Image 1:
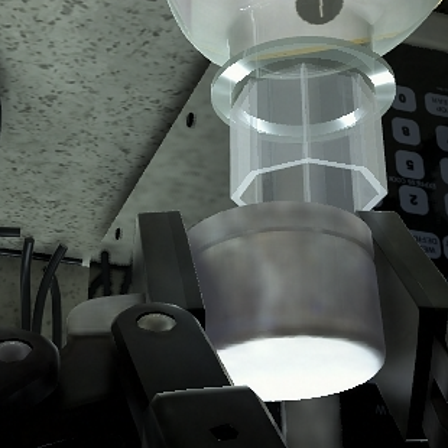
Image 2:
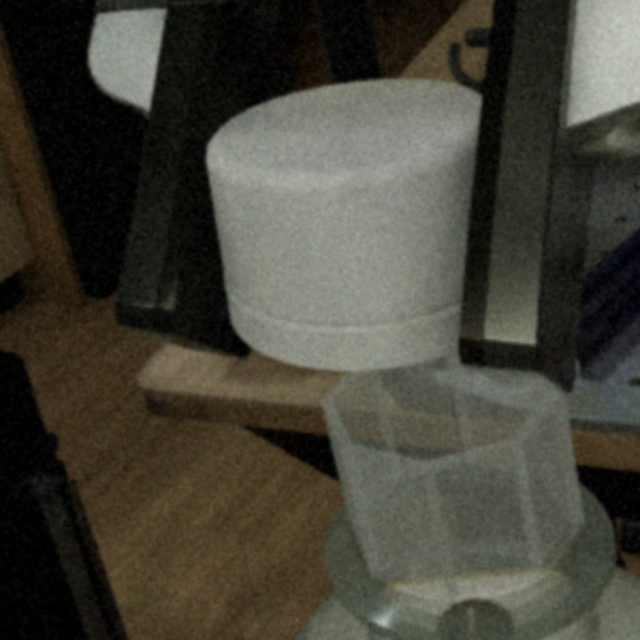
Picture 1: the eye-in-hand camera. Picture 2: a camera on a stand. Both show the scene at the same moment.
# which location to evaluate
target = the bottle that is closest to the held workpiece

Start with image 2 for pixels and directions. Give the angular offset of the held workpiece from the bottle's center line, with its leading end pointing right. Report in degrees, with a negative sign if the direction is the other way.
-3.1
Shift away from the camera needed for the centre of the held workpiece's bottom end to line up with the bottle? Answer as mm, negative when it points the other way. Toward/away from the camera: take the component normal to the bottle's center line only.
-5
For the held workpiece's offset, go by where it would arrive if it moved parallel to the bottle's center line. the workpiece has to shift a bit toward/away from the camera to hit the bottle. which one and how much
toward, 5 mm
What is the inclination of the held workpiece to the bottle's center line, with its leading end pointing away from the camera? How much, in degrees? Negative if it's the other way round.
+0.6
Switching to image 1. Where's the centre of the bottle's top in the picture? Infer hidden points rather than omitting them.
[308, 196]
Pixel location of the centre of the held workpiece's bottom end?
[274, 243]
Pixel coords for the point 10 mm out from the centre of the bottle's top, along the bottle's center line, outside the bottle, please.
[310, 249]
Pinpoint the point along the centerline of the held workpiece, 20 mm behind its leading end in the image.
[284, 360]
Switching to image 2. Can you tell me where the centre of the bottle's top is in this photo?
[437, 394]
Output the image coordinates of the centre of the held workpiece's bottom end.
[371, 302]
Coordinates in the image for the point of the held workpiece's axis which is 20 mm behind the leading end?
[347, 138]
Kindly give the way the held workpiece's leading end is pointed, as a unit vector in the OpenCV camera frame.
[0.20, 0.89, 0.41]
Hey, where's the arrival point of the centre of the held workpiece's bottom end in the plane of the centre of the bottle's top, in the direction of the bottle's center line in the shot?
[387, 379]
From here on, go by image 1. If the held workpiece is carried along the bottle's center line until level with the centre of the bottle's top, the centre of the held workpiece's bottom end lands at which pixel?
[272, 188]
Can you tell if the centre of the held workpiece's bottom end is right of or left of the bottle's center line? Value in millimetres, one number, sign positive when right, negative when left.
-6
